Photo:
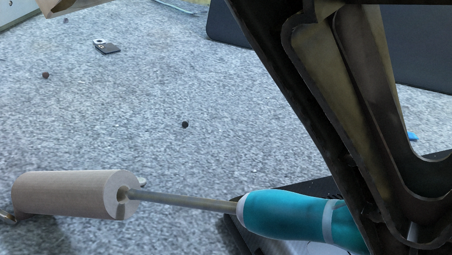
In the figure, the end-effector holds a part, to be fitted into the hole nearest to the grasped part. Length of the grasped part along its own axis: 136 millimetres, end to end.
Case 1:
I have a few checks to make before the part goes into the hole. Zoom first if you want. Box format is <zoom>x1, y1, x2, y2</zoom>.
<zoom>110, 140, 210, 240</zoom>
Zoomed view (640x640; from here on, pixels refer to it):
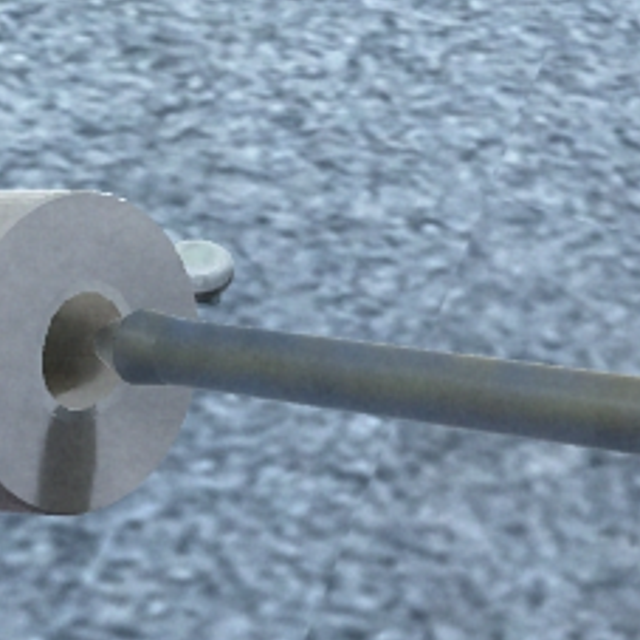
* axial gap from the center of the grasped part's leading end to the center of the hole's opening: 2.1 mm
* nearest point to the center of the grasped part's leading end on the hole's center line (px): (110, 352)

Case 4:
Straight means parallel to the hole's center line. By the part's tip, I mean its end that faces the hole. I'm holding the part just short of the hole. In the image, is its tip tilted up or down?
Up

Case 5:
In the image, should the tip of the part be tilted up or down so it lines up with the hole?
down
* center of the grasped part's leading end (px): (106, 342)
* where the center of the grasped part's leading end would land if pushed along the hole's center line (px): (80, 341)

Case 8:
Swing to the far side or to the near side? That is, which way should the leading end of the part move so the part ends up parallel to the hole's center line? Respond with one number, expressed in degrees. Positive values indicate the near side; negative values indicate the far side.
1
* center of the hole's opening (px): (85, 351)
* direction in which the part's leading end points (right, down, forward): [-0.83, 0.01, 0.56]
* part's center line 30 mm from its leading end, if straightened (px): (511, 353)

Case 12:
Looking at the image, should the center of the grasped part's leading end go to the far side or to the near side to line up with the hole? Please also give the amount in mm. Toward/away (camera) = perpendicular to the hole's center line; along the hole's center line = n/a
far side, 0.4 mm
